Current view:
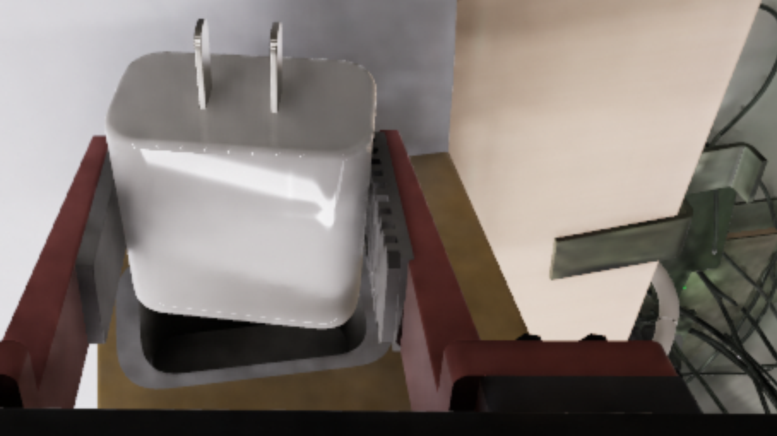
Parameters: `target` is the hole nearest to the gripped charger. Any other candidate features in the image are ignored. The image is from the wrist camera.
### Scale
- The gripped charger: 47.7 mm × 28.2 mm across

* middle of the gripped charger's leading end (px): (248, 275)
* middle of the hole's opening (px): (249, 307)
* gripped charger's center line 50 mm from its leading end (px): (240, 91)
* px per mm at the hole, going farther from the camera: 3.4
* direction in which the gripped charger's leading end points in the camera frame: [0.07, 0.72, 0.69]
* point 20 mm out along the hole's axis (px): (246, 249)
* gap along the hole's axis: 15.5 mm
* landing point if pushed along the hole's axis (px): (251, 319)
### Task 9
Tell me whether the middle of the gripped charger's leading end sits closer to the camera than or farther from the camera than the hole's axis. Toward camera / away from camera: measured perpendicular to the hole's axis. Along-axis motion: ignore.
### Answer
closer
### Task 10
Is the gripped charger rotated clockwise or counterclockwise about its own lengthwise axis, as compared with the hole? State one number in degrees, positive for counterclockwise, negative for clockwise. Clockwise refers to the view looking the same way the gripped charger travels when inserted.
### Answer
-15
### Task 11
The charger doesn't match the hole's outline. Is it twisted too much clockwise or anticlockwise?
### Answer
clockwise
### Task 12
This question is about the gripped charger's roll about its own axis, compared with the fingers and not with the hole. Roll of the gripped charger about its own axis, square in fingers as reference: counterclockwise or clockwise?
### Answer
clockwise
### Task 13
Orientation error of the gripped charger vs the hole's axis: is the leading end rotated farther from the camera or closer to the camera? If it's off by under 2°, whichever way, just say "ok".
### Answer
ok
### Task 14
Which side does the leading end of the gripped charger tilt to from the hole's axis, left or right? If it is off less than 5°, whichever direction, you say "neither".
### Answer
neither
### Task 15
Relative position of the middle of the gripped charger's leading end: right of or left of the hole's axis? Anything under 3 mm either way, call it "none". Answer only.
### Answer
none
